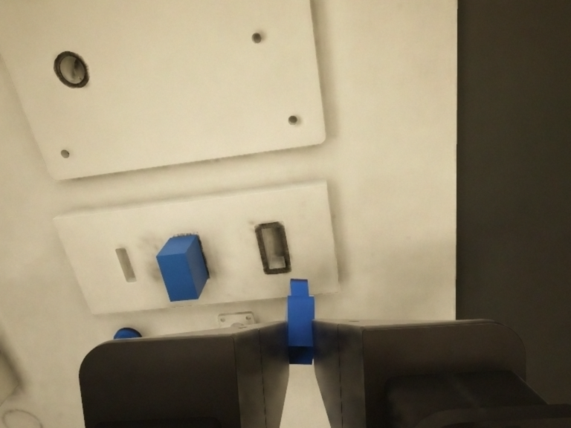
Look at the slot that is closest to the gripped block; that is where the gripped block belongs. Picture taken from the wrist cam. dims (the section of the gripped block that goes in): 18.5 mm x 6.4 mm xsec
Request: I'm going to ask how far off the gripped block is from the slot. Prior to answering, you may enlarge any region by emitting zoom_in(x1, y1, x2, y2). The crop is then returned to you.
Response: zoom_in(190, 180, 400, 390)
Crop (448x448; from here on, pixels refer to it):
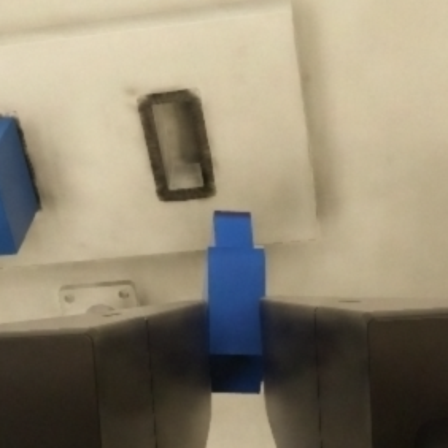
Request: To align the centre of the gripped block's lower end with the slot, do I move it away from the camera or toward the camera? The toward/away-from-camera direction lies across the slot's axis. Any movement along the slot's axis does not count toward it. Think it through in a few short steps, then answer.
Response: Leading end at [227, 248], slot at [177, 147]
Gap along the axis ≈ 17.0 mm
Pushed straight in, it lands at [231, 198]
Its miss has a component of 42.9 px away from the camera
Scale that way ≈ 4.41 px/mm
Offset = 42.9 / 4.41 = 9.7 mm
=> toward
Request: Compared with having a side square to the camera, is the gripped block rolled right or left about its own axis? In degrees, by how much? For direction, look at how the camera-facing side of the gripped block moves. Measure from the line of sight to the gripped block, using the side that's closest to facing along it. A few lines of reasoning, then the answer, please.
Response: Across its leading end, its midline runs from [209, 247] to [245, 248]
Square to the camera, that would run from [209, 249] to [245, 247]
So it's rolled about 8° right
=> right, 8°
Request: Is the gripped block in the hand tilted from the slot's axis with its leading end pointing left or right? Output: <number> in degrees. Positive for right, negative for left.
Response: -7
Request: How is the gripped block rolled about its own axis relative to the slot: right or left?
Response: right
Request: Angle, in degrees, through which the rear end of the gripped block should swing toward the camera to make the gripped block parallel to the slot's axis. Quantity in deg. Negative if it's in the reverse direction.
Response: 11
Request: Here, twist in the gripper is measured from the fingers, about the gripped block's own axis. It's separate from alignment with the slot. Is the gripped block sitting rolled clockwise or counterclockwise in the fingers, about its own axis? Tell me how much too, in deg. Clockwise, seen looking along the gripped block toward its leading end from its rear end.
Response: clockwise, 8°
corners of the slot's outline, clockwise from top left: [150, 104], [188, 100], [204, 188], [167, 192]
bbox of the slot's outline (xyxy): [150, 100, 204, 192]
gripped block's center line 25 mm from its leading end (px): [234, 366]
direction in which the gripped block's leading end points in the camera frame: [-0.02, -0.57, 0.82]
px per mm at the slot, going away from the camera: 4.5
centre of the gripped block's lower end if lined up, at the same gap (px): [168, 193]
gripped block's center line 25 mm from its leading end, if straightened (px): [219, 342]
